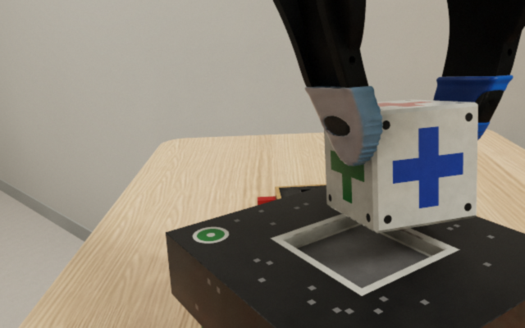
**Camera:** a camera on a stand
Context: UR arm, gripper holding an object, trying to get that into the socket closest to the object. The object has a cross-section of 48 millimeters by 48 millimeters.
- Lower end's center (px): x=396, y=211
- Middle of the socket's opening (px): x=361, y=243
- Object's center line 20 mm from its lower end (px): x=396, y=168
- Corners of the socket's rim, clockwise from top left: x=282, y=239, x=361, y=211, x=445, y=248, x=361, y=287
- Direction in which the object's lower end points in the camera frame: [0.06, 0.98, 0.17]
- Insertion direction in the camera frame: [0.03, 0.95, 0.31]
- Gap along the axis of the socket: 11.5 mm
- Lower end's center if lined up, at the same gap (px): x=362, y=220
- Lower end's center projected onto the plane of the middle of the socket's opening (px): x=395, y=235
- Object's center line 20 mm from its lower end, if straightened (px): x=399, y=169

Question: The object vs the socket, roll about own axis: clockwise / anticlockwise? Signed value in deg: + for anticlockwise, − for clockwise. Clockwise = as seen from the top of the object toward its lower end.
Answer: -17.4

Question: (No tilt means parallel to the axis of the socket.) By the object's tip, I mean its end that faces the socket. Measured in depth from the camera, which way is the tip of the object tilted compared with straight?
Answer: Toward the camera

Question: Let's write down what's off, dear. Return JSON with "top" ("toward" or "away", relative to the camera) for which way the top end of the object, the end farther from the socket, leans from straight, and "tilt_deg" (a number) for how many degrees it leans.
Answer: {"top": "away", "tilt_deg": 7.7}

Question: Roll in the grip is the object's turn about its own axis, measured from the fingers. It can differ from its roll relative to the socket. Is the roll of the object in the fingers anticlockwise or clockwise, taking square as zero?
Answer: Clockwise

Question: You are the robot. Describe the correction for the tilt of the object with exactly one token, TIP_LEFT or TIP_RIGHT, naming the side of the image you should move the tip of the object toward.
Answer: TIP_LEFT

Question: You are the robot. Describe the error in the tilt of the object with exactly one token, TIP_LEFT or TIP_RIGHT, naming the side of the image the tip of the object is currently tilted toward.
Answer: TIP_RIGHT

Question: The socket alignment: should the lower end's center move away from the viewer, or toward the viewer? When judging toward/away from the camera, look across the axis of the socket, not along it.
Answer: Toward

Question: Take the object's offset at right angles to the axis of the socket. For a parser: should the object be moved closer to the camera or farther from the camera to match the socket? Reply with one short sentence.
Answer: It should be moved closer to the camera.
